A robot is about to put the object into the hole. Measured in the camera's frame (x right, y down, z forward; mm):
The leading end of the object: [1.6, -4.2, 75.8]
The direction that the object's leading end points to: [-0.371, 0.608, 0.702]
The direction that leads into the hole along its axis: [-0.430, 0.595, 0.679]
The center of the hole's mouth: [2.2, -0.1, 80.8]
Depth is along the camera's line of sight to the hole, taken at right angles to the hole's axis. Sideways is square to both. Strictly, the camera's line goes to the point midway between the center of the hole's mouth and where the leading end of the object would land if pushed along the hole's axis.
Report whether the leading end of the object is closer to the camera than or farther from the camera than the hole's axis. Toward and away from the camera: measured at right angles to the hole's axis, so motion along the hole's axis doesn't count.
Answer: closer
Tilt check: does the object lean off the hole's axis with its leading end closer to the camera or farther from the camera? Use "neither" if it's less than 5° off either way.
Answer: neither
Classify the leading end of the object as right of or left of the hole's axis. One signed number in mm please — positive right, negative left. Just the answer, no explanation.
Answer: -2.8
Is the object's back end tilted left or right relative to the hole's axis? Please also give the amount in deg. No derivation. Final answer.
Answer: left, 3°
